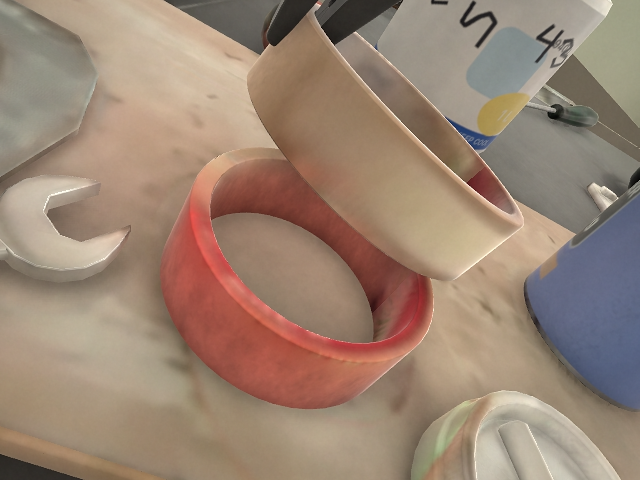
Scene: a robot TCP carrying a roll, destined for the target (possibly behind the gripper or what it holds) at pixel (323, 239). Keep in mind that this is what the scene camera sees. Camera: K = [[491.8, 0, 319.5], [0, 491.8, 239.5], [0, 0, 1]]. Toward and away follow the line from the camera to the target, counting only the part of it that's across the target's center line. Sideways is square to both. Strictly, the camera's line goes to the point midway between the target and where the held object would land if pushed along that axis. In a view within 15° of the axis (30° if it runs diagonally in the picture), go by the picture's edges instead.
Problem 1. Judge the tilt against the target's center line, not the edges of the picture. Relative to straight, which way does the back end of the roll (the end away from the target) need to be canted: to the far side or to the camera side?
Camera side

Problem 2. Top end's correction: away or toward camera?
toward

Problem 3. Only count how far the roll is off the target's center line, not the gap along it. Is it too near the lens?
No

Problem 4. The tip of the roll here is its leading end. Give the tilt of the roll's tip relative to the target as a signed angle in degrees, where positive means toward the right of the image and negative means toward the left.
-8.3°

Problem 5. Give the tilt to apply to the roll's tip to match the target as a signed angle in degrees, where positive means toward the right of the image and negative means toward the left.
+8.3°
